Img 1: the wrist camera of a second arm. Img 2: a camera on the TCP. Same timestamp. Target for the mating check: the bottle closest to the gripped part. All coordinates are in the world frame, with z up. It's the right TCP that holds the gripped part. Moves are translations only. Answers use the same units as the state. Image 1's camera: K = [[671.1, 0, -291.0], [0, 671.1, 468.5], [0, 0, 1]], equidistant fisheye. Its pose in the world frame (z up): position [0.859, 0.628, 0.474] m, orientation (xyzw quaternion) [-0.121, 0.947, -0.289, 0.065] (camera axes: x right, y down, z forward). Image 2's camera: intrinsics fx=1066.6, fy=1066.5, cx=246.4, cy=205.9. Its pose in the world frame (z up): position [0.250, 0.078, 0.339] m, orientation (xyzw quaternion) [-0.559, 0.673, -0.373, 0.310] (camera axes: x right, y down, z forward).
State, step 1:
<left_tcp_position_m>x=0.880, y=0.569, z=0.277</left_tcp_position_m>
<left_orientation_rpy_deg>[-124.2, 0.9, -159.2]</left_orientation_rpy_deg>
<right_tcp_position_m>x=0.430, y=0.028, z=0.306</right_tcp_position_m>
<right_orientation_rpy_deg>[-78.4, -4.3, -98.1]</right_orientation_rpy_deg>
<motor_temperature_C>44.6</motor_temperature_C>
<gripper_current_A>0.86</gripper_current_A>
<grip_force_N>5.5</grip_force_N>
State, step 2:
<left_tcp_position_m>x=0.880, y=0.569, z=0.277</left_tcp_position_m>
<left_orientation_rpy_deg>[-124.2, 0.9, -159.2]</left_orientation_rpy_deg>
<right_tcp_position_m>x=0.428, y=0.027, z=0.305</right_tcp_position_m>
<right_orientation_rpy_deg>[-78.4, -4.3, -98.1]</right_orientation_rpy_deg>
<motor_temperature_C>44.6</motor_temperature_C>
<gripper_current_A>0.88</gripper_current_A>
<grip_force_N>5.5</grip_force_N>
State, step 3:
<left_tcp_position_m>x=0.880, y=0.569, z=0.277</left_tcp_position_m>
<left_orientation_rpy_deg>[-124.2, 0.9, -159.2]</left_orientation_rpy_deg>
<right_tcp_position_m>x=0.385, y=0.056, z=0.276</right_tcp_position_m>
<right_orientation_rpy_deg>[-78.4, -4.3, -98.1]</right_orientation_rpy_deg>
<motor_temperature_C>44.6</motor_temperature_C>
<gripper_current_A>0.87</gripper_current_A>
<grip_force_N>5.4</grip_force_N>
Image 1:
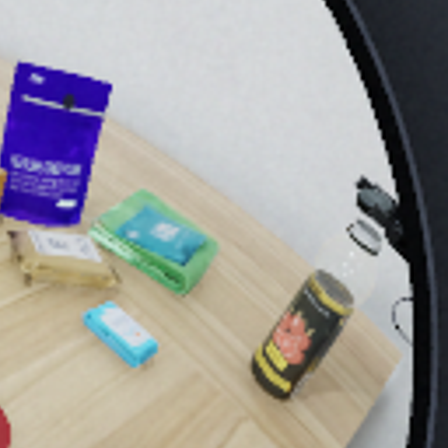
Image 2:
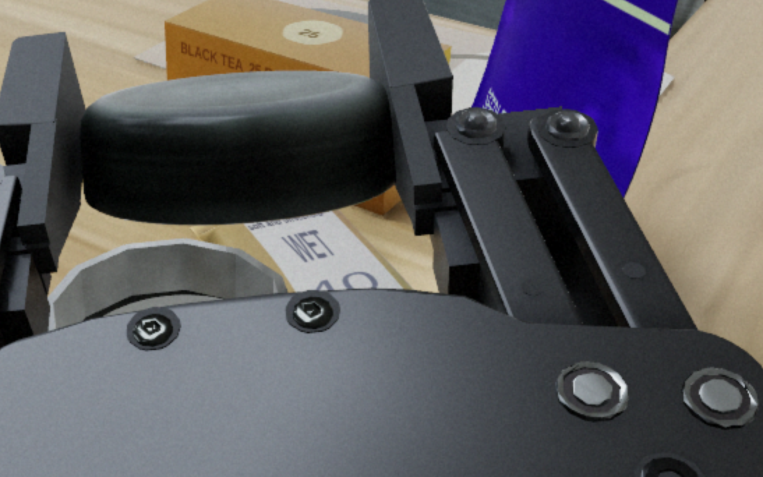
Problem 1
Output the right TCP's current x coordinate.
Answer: 0.385
